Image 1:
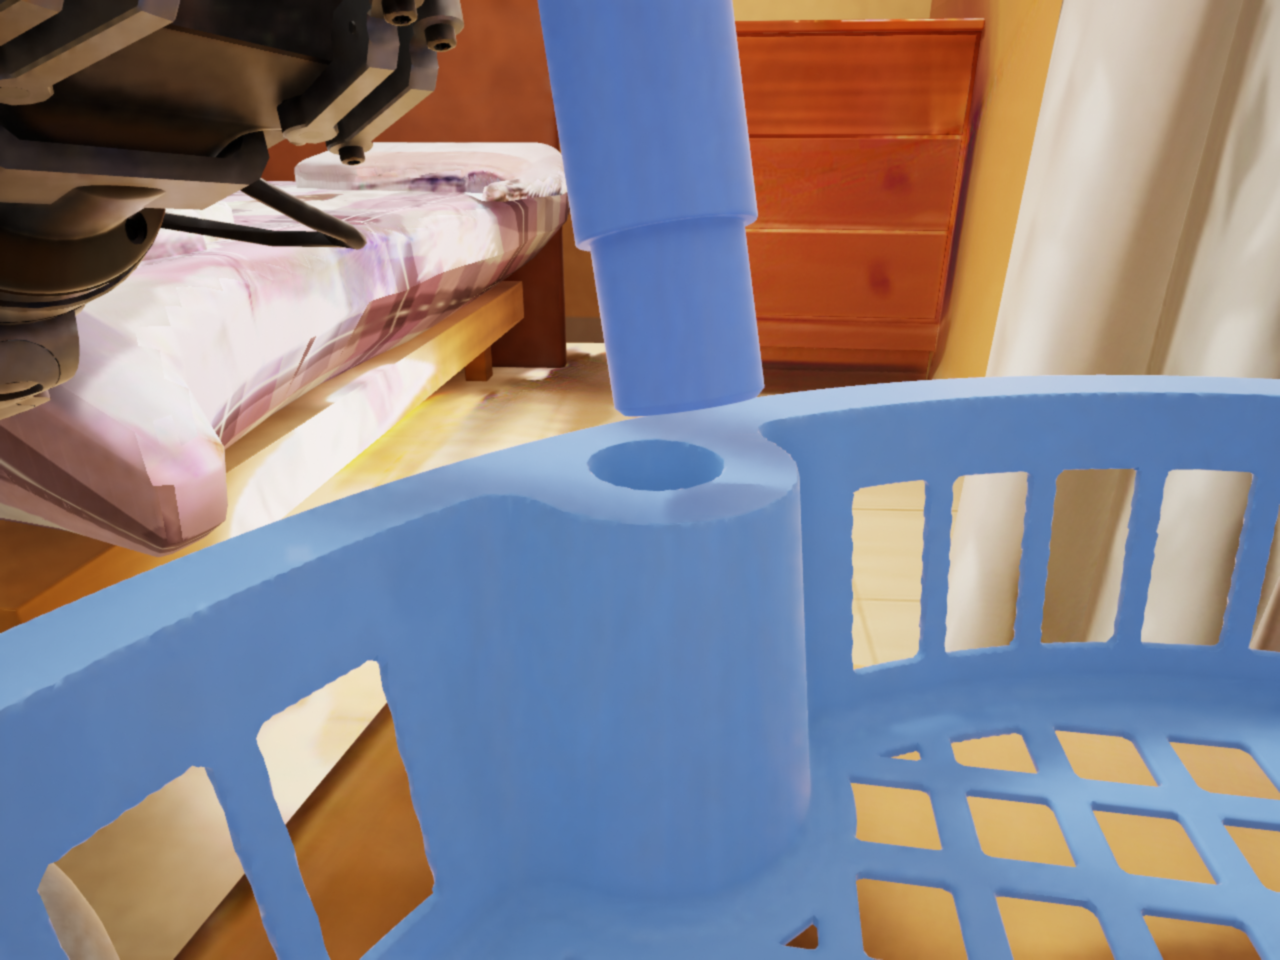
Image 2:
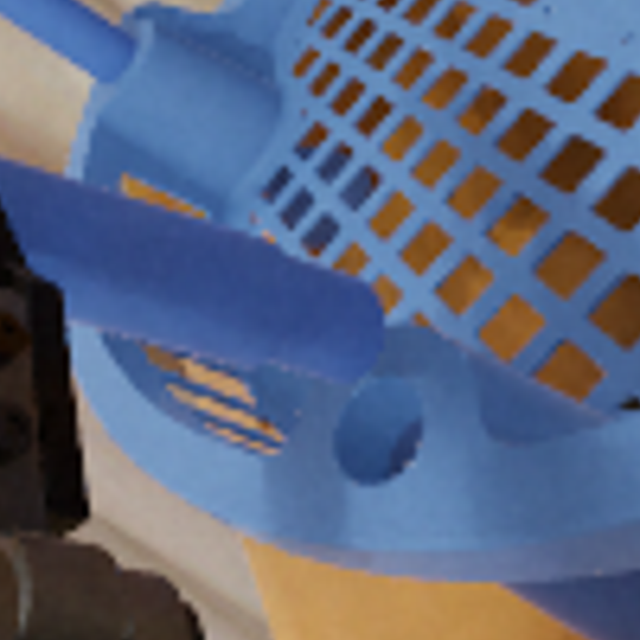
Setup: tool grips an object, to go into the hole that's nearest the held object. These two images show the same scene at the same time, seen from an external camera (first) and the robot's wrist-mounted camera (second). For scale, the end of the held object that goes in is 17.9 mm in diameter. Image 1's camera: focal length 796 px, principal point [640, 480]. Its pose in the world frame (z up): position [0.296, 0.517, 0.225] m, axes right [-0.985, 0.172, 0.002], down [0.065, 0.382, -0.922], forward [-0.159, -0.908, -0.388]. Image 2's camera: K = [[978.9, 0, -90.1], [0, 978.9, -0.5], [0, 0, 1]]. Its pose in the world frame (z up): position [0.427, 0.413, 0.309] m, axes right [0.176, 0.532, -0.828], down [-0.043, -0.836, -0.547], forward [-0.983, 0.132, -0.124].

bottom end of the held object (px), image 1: [690, 405]

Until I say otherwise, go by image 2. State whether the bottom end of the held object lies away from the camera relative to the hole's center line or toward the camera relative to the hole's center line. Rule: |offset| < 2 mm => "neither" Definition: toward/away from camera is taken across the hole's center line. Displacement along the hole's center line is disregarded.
away

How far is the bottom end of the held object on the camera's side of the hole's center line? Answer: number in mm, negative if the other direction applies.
-2.4

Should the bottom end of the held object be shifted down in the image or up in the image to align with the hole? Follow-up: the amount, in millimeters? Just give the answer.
down, 11.6 mm
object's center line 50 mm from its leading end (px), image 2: [94, 256]
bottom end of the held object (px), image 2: [349, 329]
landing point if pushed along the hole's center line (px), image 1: [687, 496]
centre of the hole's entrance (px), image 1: [656, 463]
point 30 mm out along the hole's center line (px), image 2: [236, 339]
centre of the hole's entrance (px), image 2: [377, 429]
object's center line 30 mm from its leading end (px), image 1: [654, 144]
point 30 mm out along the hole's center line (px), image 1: [658, 238]
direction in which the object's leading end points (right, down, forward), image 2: [0.91, 0.32, 0.26]
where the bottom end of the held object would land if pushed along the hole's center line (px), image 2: [402, 364]

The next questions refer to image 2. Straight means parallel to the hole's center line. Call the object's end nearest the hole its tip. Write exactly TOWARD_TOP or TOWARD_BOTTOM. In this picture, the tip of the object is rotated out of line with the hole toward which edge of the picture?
TOWARD_TOP

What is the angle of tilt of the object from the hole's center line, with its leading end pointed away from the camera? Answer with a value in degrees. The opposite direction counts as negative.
+7

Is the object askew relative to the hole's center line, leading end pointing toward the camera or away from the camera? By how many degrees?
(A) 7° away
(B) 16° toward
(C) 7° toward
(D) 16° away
A
